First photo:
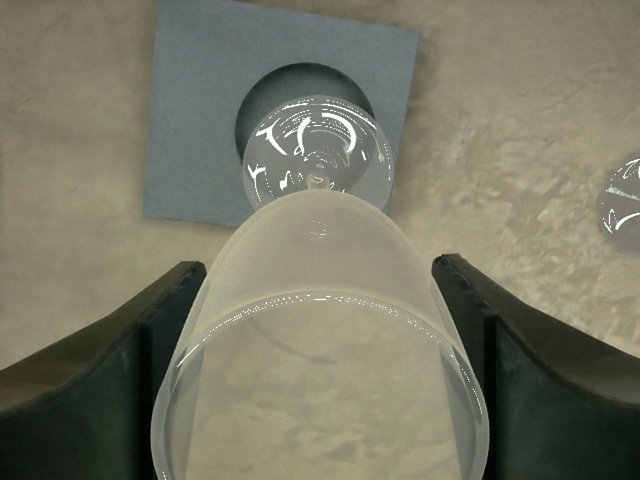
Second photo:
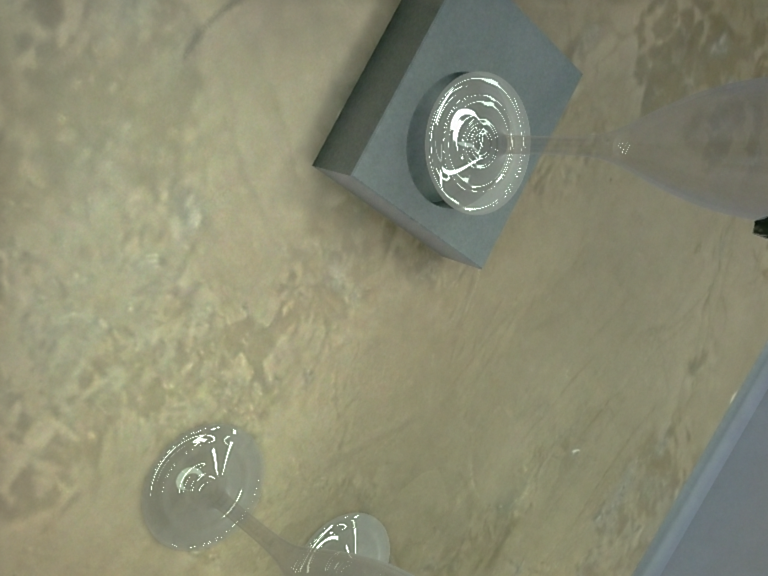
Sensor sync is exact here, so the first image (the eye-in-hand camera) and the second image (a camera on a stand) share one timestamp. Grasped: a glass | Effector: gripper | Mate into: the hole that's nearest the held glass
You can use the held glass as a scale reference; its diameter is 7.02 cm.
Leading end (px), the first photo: (318, 171)
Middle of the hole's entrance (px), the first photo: (306, 136)
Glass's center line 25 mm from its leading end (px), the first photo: (318, 183)
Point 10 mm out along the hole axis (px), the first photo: (308, 139)
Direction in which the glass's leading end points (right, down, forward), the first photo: [0.00, -0.31, 0.95]
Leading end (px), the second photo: (476, 144)
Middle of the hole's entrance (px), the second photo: (460, 141)
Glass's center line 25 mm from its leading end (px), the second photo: (513, 144)
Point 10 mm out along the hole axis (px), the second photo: (472, 143)
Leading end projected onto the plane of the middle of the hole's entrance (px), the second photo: (441, 137)
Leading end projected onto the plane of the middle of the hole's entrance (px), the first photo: (311, 161)
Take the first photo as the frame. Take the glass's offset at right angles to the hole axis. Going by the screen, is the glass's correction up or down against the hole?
The correction is up on the screen.
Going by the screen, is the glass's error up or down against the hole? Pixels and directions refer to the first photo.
The error is down on the screen.
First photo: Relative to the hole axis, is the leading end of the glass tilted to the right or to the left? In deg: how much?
Right, 7 degrees
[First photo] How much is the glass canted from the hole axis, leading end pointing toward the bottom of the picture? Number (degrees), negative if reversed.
-1
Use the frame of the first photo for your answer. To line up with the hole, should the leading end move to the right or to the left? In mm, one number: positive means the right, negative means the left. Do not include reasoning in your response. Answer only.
-2.8
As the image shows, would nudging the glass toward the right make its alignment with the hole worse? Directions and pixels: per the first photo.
Yes
